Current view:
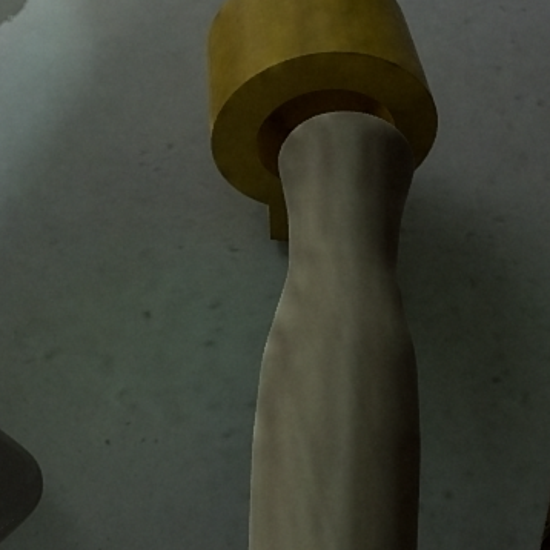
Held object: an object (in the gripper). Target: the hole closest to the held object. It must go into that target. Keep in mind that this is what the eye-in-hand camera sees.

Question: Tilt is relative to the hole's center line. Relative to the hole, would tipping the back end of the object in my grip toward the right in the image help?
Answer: Yes

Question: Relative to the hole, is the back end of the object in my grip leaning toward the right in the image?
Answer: No

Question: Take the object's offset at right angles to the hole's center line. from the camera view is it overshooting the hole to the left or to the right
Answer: to the right

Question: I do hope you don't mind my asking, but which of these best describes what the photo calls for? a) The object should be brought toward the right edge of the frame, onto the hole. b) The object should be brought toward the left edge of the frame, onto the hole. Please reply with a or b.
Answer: b

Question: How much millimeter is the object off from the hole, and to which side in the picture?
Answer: 5.6 mm to the right

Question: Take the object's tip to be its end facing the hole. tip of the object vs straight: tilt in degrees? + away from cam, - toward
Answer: -2.9°

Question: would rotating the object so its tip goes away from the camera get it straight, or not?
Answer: yes

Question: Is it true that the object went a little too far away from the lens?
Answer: No
